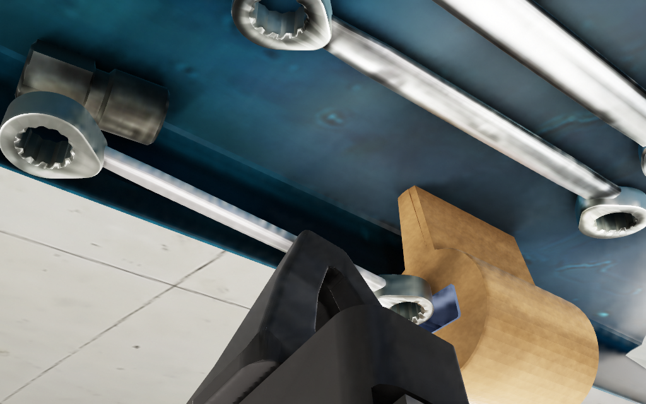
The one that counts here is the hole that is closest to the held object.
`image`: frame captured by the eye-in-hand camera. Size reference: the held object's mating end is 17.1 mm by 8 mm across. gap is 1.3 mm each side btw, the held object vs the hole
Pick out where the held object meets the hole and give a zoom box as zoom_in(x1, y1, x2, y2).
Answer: zoom_in(330, 250, 470, 390)
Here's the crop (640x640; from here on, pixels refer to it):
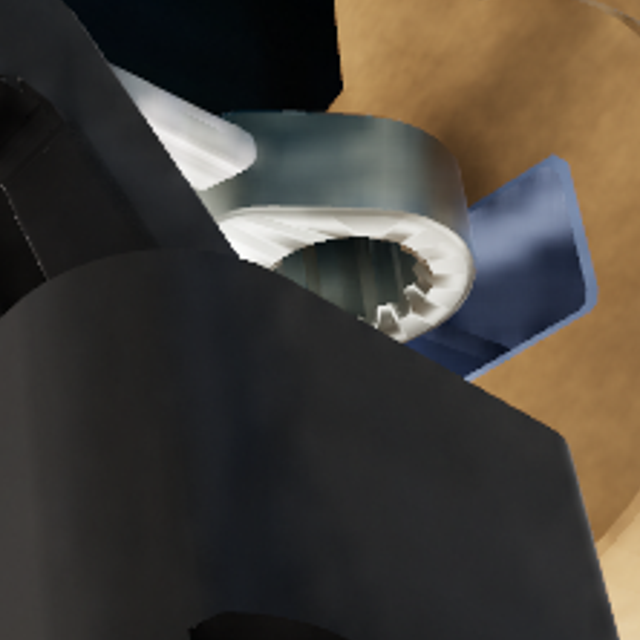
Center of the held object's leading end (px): (430, 279)
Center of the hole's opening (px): (460, 298)
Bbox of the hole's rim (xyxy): [341, 159, 590, 434]
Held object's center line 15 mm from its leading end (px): (262, 201)
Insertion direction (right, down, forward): [0.77, 0.35, 0.53]
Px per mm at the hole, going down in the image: 15.4
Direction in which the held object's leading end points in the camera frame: [0.78, 0.40, 0.48]
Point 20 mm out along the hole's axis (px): (238, 213)
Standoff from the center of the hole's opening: 1 mm
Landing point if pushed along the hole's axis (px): (443, 284)

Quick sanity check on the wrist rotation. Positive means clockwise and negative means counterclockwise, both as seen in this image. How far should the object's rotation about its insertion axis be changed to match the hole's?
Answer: 2°

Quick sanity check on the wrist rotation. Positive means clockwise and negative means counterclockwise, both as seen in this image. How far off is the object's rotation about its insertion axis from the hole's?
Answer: -2°

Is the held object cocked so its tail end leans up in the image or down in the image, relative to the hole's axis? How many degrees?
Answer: Up, 3°

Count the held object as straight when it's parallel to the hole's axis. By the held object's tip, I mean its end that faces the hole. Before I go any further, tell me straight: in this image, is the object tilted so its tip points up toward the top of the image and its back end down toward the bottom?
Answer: No

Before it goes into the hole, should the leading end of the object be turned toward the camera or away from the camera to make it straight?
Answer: away

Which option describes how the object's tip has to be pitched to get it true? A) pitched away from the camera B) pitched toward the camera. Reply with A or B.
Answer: A

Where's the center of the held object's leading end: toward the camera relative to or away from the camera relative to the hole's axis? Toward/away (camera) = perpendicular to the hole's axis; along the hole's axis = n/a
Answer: Away

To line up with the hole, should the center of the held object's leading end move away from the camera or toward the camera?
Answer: Toward
